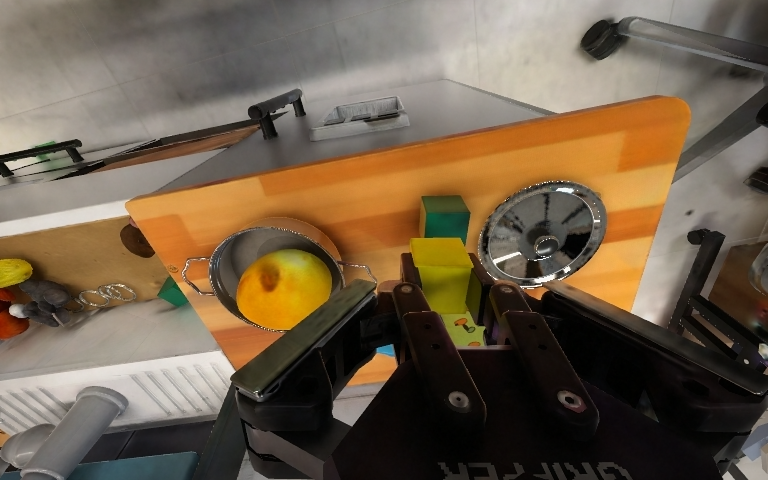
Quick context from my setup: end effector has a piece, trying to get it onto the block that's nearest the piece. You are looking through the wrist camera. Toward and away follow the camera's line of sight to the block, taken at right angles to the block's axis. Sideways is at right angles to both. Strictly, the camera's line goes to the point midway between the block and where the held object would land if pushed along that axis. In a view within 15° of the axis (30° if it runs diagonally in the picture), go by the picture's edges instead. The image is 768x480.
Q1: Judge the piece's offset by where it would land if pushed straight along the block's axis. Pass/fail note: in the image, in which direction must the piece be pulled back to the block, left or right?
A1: Right

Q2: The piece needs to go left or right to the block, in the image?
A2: Right

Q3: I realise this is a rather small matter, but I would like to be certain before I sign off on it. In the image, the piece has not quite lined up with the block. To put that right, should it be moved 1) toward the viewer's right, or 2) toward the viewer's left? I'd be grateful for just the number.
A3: 1
